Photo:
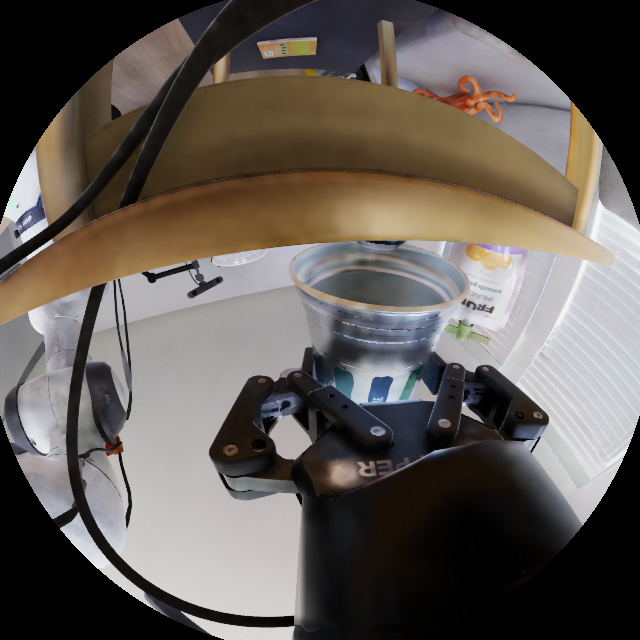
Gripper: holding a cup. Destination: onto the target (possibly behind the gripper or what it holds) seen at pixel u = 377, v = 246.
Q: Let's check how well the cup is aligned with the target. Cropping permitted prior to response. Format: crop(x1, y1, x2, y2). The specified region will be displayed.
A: crop(280, 190, 520, 430)
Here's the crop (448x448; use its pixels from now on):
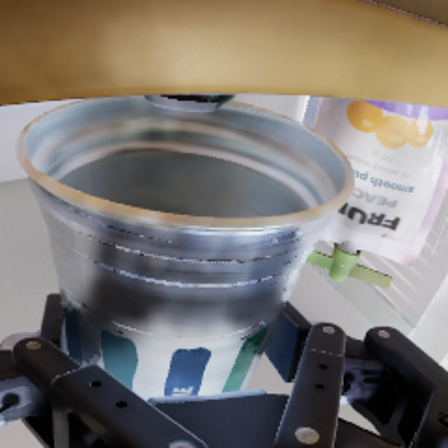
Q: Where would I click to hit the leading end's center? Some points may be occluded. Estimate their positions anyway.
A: (188, 133)
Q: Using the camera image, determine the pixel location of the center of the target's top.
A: (181, 105)
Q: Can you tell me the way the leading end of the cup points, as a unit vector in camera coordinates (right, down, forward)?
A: [-0.03, -0.83, -0.56]
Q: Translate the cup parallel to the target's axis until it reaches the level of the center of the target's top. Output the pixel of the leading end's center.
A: (190, 109)
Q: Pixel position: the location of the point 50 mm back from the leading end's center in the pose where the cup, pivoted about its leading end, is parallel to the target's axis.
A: (169, 269)
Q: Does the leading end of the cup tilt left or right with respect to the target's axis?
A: Left
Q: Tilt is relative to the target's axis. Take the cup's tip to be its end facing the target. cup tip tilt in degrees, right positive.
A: -2
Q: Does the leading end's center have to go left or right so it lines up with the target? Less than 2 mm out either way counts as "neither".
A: Left
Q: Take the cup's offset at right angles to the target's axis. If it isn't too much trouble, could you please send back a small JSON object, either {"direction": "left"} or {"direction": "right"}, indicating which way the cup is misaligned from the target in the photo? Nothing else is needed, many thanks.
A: {"direction": "right"}
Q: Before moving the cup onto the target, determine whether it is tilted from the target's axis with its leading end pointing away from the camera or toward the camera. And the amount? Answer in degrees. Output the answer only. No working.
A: Away, 2°
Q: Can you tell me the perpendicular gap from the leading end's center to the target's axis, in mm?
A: 3 mm
